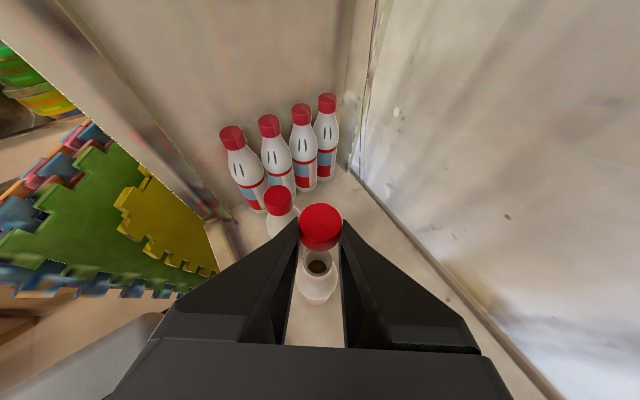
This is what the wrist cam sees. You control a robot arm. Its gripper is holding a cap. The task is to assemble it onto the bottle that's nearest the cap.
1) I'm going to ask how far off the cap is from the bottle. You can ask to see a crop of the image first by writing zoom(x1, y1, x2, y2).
zoom(250, 200, 360, 310)
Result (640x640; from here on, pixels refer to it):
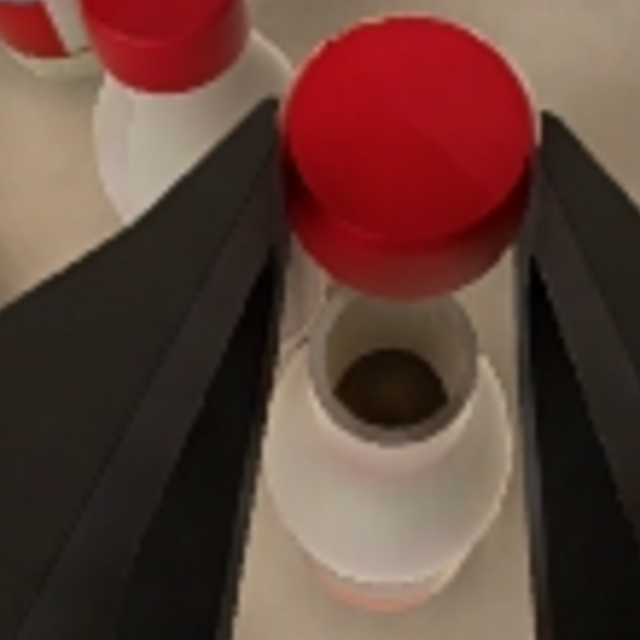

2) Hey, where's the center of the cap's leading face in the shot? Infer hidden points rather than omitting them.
(406, 180)

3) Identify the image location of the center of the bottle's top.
(393, 355)

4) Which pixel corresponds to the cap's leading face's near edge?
(398, 302)

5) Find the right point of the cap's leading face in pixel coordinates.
(529, 188)

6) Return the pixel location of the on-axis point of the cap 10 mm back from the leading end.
(408, 140)

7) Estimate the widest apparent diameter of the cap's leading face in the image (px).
245 px

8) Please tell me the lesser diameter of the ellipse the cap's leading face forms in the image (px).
230 px

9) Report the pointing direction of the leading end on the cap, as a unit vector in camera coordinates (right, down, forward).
[-0.03, 0.51, 0.86]

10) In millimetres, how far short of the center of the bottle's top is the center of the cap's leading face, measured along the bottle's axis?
Unclear from nearly end-on: probably 26 to 42 mm. A side view would settle it.

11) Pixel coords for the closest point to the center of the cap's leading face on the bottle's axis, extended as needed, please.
(398, 269)

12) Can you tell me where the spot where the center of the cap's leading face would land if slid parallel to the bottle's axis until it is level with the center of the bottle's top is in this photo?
(399, 280)

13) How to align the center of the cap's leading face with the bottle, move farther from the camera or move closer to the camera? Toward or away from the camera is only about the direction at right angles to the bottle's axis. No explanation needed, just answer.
Closer

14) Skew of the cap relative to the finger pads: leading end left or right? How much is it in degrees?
0°
